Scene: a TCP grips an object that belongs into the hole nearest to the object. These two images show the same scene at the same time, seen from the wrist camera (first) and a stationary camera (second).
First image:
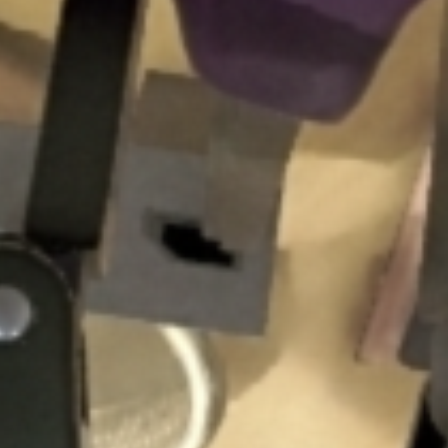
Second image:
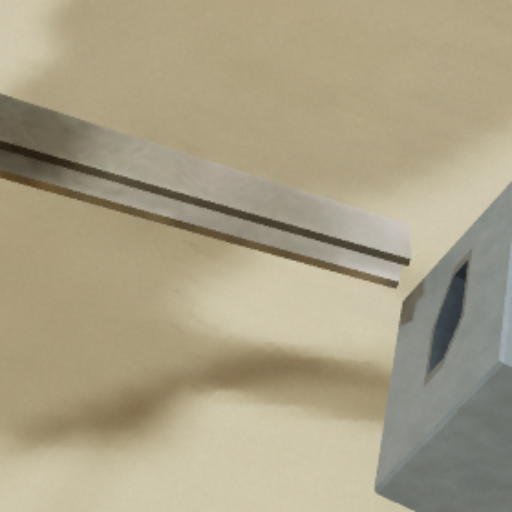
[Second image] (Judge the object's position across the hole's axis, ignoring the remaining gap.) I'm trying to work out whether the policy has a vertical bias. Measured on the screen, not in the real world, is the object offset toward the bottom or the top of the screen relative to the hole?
Top

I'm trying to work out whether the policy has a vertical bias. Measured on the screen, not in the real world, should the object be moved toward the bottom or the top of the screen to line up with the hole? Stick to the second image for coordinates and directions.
Bottom

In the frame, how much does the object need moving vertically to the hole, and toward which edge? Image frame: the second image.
4 mm, toward the bottom edge

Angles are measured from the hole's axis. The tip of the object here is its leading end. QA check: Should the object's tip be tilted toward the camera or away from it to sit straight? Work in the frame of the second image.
The tip should be tilted 12° away from the camera.

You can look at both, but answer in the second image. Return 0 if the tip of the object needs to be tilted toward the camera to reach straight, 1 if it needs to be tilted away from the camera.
1

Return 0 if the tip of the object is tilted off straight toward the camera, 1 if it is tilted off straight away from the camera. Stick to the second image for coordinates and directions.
0

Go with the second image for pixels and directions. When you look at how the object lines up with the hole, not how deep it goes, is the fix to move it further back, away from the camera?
No

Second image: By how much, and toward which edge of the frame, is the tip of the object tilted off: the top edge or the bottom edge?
10° toward the top edge

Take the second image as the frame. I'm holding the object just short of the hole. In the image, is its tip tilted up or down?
Up

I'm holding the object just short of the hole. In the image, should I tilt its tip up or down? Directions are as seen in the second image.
Down
